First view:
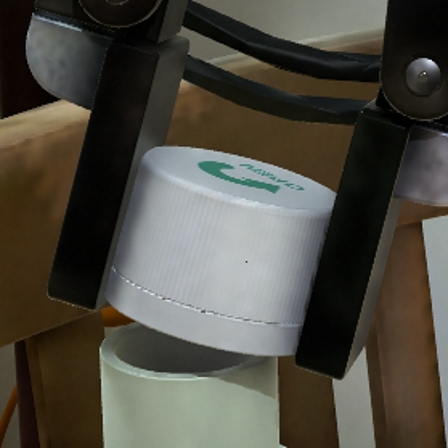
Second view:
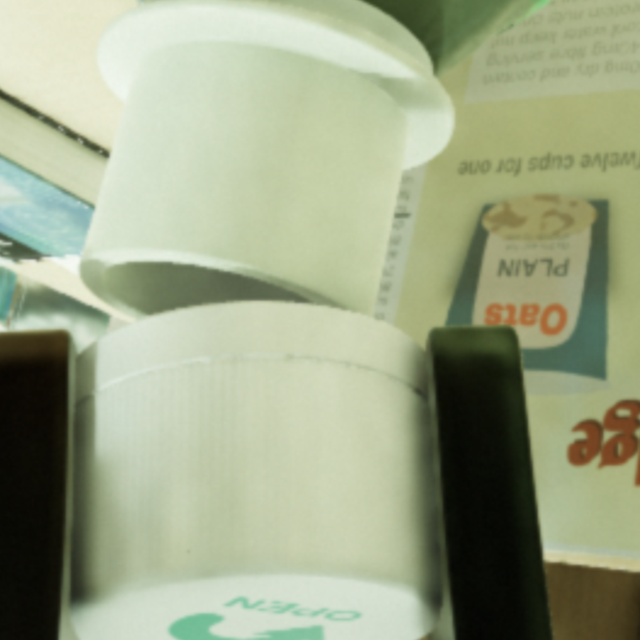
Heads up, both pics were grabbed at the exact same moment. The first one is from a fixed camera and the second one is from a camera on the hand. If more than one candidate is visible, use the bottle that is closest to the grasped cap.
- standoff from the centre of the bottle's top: 5.0 mm
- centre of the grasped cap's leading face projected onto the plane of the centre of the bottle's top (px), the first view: (209,351)
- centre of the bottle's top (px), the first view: (188,344)
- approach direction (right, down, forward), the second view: [0.21, -0.90, 0.37]
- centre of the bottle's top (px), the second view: (222,309)
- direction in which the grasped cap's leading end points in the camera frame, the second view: [-0.03, -0.85, 0.52]
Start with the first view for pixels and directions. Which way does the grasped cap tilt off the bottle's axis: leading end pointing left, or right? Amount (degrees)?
left, 16°
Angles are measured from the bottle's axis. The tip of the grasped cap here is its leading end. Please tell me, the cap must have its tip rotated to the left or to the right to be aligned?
To the right.
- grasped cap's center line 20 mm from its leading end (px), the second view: (256,618)
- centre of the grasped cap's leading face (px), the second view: (251,381)
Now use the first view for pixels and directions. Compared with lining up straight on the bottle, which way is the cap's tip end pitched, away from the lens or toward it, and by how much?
Toward the lens, 6°
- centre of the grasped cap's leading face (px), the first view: (208,317)
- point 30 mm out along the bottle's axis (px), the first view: (181,141)
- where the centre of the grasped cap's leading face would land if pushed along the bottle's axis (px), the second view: (264,324)
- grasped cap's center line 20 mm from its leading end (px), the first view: (243,182)
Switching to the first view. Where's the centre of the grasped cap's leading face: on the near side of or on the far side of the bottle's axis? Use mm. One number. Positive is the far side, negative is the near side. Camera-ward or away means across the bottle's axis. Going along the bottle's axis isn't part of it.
-3.0
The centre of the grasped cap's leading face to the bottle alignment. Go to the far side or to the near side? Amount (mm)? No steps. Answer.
far side, 3.0 mm
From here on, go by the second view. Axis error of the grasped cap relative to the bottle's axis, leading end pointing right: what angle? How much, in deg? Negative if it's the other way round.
-13
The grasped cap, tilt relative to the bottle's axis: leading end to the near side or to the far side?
far side
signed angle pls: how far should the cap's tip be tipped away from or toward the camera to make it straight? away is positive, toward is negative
-11°
